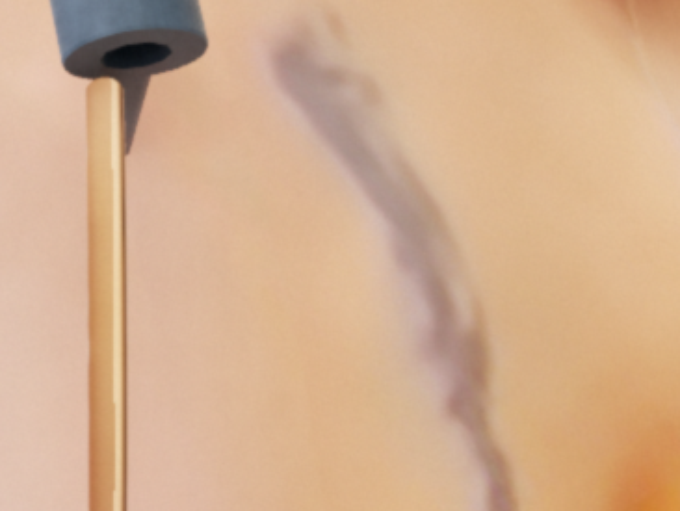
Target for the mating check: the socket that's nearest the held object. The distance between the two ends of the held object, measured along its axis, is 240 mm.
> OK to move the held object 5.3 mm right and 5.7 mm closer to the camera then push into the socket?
Not yet. Swing the held object's tail end 8° right and 11° farther from the camera, pivoting on its leading end. Then make that move, and slide it straight in.
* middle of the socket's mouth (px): (135, 56)
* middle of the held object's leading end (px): (104, 84)
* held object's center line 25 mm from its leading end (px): (106, 231)
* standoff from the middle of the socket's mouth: 1.8 mm
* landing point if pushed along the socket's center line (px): (102, 73)
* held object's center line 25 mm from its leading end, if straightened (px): (132, 236)
